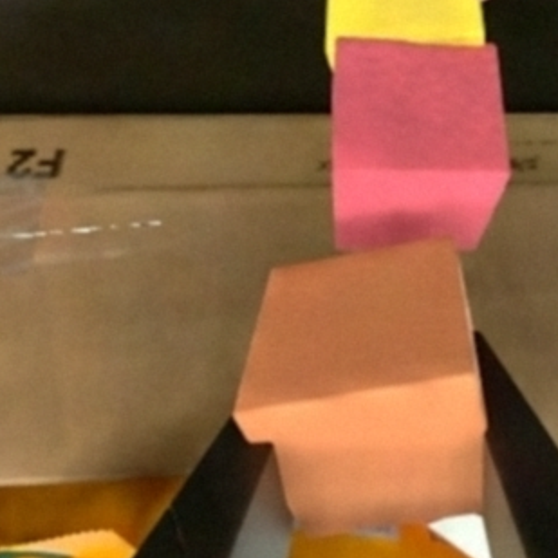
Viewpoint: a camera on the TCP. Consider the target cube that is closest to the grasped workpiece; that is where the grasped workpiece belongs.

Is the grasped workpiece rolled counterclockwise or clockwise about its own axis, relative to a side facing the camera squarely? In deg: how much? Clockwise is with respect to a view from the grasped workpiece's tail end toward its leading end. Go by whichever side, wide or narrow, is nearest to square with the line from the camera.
Counterclockwise, 14°
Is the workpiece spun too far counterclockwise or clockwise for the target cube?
Counterclockwise
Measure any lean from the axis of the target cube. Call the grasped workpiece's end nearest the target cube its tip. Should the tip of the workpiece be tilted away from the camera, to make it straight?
No
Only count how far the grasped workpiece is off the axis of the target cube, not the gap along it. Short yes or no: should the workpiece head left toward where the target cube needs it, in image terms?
No
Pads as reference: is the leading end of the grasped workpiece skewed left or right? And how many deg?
0°
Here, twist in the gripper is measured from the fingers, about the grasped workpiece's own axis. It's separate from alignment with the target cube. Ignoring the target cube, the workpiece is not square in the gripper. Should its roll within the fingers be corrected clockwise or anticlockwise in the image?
Clockwise
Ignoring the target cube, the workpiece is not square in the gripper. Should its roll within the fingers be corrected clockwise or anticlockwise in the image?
Clockwise
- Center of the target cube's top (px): (414, 217)
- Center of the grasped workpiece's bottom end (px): (382, 316)
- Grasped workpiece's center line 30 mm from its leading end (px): (380, 441)
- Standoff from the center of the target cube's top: 22.5 mm
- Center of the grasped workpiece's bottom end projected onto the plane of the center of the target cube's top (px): (381, 218)
